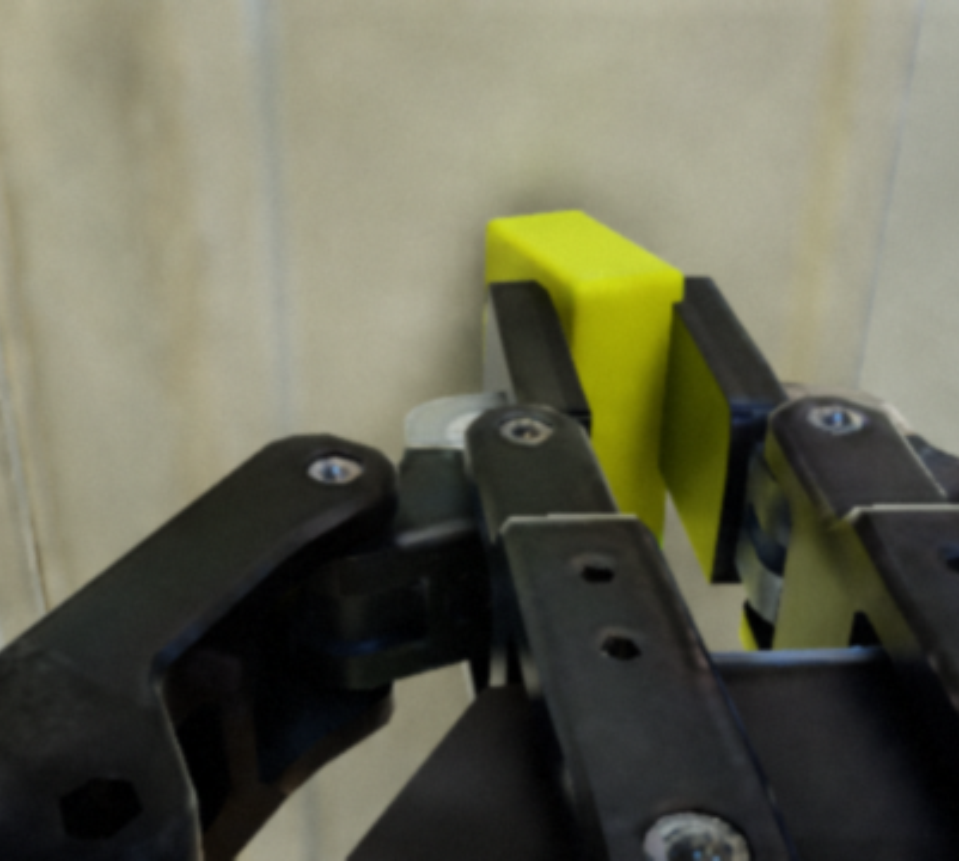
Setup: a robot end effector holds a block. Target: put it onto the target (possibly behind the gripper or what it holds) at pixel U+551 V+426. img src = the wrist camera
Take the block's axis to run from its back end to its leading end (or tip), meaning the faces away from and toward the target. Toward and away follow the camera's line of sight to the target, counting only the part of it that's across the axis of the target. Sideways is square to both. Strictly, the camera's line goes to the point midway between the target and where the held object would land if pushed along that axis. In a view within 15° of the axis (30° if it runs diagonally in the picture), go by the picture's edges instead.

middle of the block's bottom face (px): (526, 412)
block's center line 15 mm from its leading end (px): (571, 456)
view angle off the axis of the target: 38°
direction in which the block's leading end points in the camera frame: [-0.28, -0.40, 0.87]
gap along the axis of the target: 5 mm
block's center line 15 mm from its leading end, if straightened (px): (572, 463)
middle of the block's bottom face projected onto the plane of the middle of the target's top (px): (511, 396)
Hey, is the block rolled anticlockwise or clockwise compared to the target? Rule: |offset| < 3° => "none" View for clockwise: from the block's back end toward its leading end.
none
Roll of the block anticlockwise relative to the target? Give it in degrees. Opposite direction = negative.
-1
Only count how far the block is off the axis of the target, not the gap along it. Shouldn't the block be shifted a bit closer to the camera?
No
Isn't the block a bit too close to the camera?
Yes
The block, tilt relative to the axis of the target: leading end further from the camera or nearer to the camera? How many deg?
4° further
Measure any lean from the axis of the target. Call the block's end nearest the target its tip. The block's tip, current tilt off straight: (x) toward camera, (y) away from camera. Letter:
y
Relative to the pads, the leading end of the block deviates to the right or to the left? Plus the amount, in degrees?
16° left
